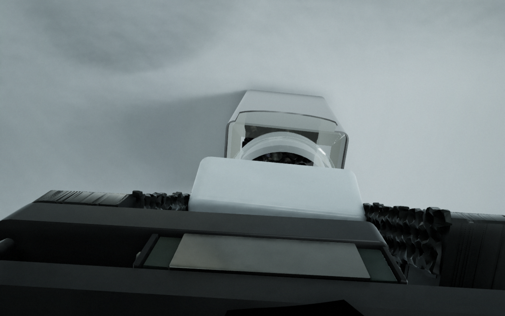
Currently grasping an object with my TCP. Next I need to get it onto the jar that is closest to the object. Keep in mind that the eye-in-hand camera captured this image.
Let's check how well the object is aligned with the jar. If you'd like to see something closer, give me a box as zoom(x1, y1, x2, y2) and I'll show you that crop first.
zoom(130, 66, 380, 316)
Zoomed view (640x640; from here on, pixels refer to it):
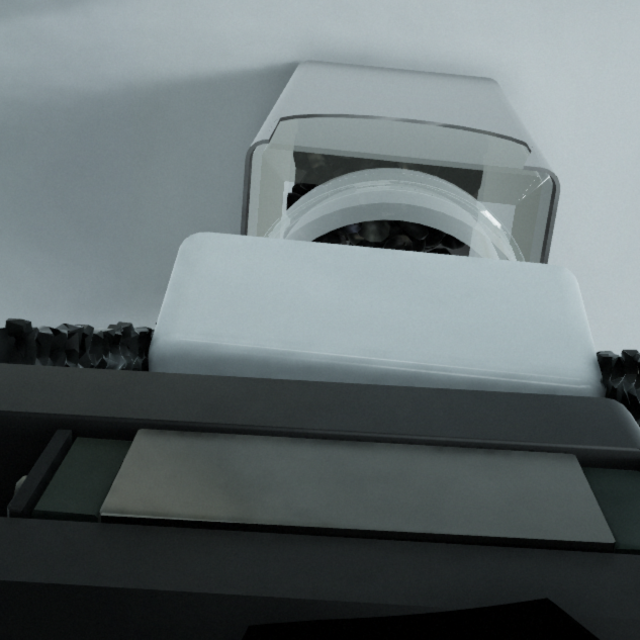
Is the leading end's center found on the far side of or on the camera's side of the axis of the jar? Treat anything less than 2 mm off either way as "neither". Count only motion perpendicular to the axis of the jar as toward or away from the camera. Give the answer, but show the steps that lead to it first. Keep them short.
Leading end at (360, 393), jar at (386, 345)
Gap along the axis ≈ 12.1 mm
Pushed straight on, it lands at (362, 360)
Its miss has a component of 16.1 px away from the camera
Scale that way ≈ 5.2 px/mm
Offset = 16.1 / 5.2 = 3.1 mm
So: Far side
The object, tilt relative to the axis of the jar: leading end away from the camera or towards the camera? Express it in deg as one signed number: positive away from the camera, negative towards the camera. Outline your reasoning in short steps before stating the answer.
If it were straight, the object would be seen about 28° from end-on
It's seen about 44° from end-on
Its tail end leans 44 - 28 = 16° away from the camera, so its leading end points towards the camera
So: -16
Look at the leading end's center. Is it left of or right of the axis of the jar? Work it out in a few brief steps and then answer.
Leading end at (360, 393), jar at (386, 345)
Gap along the axis ≈ 12.1 mm
Pushed straight on, it lands at (362, 360)
Its miss has a component of 22.8 px left
Scale that way ≈ 5.73 px/mm
Offset = 22.8 / 5.73 = 4.0 mm
So: Left
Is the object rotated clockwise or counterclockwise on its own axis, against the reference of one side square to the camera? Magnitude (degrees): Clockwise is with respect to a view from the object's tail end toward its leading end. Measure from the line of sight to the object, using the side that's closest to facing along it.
Clockwise, 4 degrees
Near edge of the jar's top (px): (391, 201)
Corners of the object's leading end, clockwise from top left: (178, 228), (584, 266), (508, 526), (182, 494)
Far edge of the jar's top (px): (381, 475)
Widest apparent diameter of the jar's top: 298 px
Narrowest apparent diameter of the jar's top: 266 px
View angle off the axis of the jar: 25 degrees
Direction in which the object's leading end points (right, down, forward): [0.06, -0.58, 0.81]
